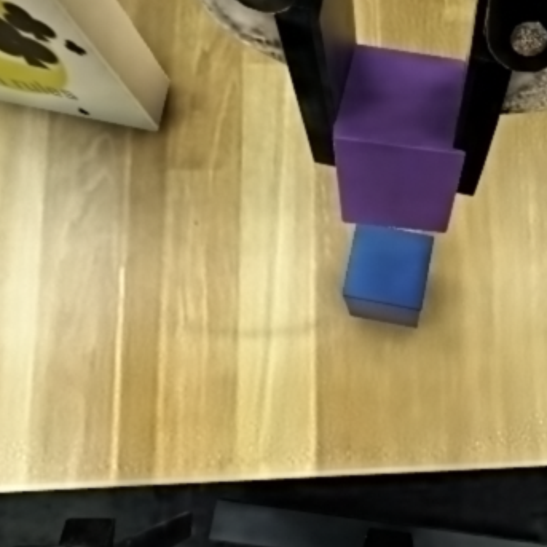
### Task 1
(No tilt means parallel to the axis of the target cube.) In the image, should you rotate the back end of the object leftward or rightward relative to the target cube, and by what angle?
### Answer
Leftward, 2°

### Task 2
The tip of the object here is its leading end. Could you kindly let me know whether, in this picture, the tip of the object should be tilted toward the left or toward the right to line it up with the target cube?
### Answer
The tip should be tilted toward the right.

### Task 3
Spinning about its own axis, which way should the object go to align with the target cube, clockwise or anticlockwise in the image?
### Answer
It should go clockwise.

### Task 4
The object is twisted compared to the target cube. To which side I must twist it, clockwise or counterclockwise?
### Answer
Clockwise

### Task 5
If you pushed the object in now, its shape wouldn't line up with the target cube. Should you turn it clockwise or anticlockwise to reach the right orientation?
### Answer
Turn it clockwise.

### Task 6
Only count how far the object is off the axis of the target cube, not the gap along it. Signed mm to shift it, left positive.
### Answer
2.5 mm

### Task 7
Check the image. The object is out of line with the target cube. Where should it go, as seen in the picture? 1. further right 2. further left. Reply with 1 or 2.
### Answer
2

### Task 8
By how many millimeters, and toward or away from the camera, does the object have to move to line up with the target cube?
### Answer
8.3 mm toward the camera.

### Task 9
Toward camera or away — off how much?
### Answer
8.3 mm away from the camera.

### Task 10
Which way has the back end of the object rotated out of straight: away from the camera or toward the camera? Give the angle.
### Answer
Away from the camera, 12°

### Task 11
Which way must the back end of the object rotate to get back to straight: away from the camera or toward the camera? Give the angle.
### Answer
Toward the camera, 12°

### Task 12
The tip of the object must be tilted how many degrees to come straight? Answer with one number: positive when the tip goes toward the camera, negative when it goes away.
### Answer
-12°

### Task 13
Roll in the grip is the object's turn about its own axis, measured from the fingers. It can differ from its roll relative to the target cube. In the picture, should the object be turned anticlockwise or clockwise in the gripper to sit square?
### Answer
clockwise

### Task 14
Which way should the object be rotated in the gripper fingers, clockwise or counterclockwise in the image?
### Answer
Clockwise
